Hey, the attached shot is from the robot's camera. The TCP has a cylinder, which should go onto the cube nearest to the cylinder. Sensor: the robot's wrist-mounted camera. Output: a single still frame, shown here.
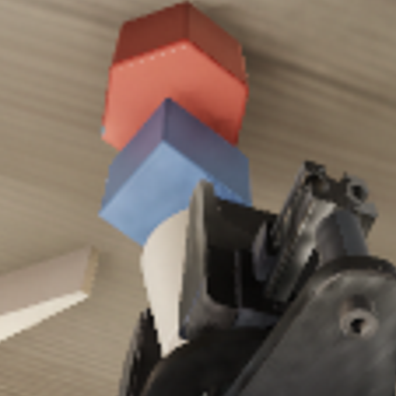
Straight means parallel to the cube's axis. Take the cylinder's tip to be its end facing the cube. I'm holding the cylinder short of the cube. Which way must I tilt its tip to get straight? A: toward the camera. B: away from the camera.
B
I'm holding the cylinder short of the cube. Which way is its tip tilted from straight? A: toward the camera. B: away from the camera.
A
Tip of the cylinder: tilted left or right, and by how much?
Left by 12.9°
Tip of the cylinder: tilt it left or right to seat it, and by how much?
Right by 12.9°
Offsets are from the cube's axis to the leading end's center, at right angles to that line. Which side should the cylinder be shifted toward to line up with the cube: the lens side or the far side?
the far side
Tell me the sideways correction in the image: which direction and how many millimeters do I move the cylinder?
Left, 7 mm
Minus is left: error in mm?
7 mm
